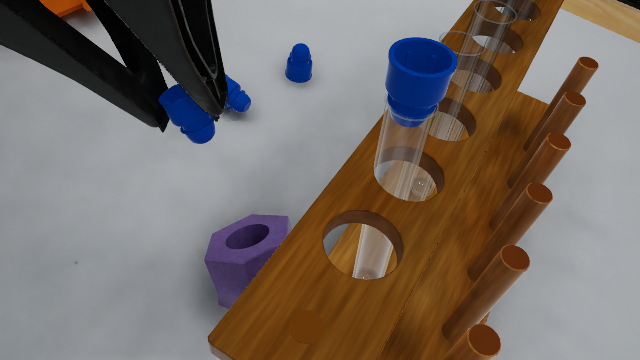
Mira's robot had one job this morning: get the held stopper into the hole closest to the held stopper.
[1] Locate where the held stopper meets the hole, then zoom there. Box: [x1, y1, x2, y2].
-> [70, 10, 340, 280]
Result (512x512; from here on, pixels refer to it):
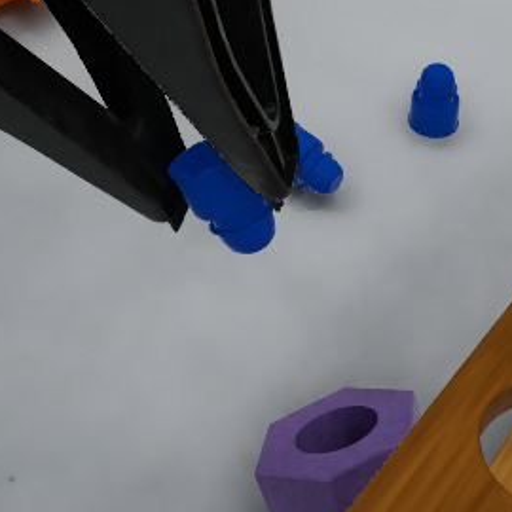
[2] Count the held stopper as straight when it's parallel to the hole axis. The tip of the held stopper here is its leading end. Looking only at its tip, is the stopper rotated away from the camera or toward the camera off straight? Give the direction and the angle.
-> Away from the camera, 10.6°
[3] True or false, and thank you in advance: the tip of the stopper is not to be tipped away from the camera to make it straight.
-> True
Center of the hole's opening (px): (336, 428)
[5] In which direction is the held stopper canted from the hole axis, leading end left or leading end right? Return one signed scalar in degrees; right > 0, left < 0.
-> 5.6
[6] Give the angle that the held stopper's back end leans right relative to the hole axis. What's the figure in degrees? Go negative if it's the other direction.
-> -5.6
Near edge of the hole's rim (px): (343, 448)
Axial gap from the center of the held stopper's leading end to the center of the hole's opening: 41 mm
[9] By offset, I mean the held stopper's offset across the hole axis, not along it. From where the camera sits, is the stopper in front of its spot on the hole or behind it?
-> behind
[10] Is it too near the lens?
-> No
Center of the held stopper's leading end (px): (255, 244)
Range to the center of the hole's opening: 19.4 cm
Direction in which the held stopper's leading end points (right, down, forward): [0.27, 0.77, 0.57]
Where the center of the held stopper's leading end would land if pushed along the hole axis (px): (320, 424)
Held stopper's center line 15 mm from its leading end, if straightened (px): (228, 170)
